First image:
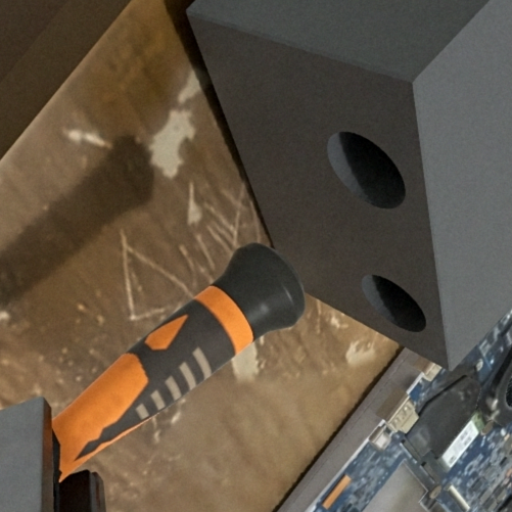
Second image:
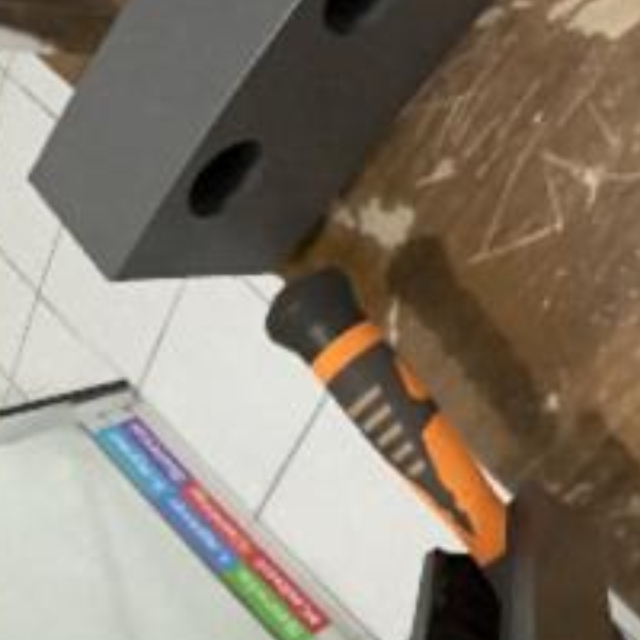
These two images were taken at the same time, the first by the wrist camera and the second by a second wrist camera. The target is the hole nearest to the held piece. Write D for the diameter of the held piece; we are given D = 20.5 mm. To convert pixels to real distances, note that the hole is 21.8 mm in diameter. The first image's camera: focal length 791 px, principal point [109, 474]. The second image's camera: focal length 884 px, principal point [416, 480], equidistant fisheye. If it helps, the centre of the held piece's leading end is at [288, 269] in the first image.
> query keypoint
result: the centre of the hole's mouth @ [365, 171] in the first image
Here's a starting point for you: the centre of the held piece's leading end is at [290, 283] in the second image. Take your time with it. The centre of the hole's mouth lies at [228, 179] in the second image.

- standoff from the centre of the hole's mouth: 30.2 mm
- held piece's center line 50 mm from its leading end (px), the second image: [447, 478]

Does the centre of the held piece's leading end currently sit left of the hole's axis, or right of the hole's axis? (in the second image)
left
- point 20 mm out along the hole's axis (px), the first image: [304, 235]

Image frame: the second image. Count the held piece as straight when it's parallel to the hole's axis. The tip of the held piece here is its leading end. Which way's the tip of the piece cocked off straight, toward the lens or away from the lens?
Toward

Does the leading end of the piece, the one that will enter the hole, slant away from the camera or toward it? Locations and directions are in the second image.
toward

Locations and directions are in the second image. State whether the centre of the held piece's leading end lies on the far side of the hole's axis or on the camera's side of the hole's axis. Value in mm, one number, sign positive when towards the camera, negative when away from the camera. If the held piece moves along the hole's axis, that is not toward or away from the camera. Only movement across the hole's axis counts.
3.8

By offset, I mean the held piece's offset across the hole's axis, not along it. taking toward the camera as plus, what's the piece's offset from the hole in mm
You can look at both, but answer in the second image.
+3.8 mm
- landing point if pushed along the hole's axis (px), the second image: [204, 189]
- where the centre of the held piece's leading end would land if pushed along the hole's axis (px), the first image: [383, 168]
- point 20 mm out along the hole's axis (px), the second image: [284, 238]
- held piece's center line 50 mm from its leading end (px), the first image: [106, 411]
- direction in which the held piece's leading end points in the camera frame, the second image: [-0.62, -0.78, 0.01]
